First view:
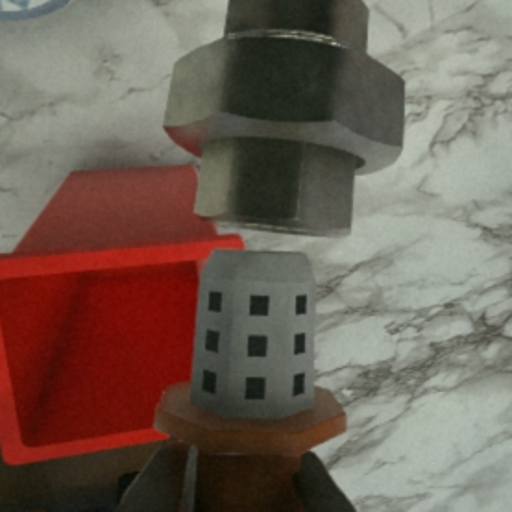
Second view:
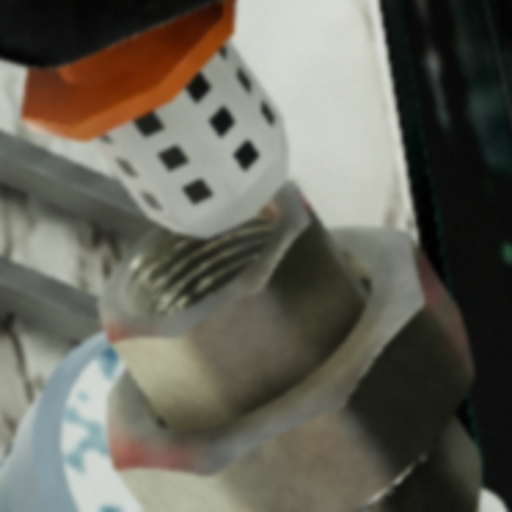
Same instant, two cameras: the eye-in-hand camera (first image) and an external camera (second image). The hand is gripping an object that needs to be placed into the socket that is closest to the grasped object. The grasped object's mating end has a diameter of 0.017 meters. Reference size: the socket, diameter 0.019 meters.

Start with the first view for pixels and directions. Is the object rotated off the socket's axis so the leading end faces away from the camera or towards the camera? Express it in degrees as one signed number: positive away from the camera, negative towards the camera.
-1

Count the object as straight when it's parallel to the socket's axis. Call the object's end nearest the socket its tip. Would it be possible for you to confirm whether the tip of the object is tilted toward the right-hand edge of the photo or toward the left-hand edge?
It is tilted toward the left-hand edge.

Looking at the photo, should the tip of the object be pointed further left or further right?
It should be pointed further right.

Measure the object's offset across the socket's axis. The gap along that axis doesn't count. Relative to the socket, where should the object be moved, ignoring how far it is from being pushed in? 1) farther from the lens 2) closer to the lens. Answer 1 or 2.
1

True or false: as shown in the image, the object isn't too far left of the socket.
False
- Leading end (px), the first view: [258, 250]
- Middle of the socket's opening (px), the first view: [274, 229]
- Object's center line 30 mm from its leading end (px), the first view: [247, 475]
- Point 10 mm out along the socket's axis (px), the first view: [267, 291]
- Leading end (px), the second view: [233, 192]
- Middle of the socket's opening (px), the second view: [197, 254]
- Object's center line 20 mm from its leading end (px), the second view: [137, 58]
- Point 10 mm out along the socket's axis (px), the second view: [151, 185]
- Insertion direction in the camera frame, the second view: [0.50, 0.73, 0.47]
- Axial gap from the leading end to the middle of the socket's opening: 3.7 mm
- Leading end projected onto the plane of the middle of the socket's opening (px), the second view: [250, 217]
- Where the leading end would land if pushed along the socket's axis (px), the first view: [261, 226]

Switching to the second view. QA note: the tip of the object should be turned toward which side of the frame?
Left
